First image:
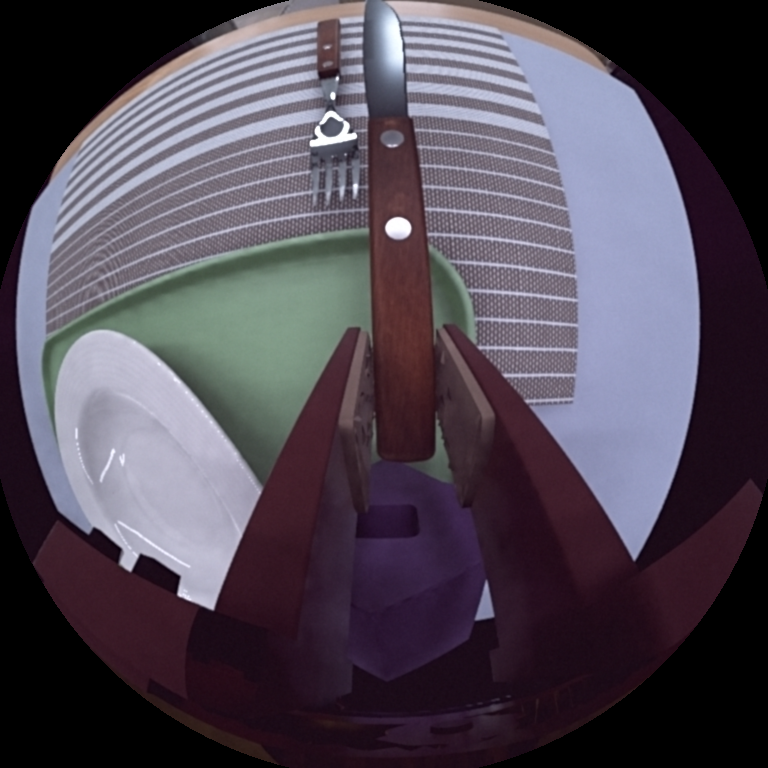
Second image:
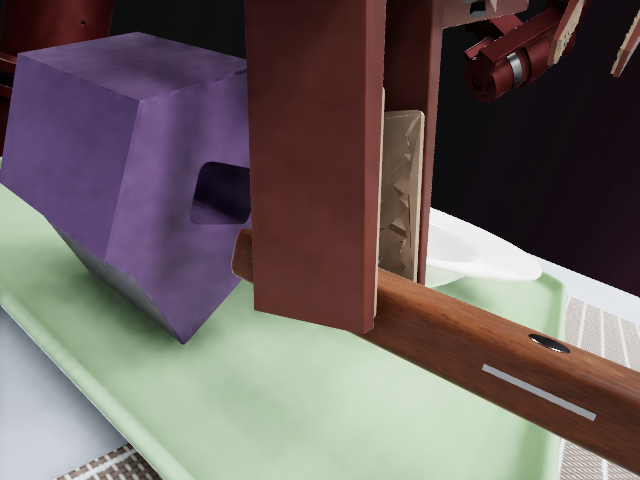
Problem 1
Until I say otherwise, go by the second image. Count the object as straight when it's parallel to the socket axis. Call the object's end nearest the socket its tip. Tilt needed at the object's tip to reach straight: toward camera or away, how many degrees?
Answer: Toward, 3°
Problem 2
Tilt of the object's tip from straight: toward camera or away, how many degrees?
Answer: Away, 3°
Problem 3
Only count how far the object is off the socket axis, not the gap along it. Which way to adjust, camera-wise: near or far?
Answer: Far.
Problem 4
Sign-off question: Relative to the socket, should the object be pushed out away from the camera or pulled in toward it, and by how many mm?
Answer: Out away from the camera, 5.8 mm
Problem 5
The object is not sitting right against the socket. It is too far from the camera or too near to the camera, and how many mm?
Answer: Too near to the camera, by 5.8 mm.
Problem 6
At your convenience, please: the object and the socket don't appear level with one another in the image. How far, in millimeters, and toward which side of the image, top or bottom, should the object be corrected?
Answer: Toward the top, 8.8 mm
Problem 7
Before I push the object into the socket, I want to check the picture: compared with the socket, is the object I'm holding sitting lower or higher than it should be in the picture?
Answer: lower
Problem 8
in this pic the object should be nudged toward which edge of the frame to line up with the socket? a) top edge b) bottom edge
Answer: a
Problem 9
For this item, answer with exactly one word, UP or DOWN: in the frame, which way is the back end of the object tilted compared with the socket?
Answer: UP
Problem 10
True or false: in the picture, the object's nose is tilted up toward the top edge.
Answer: False
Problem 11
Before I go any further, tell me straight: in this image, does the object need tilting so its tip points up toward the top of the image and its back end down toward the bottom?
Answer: Yes
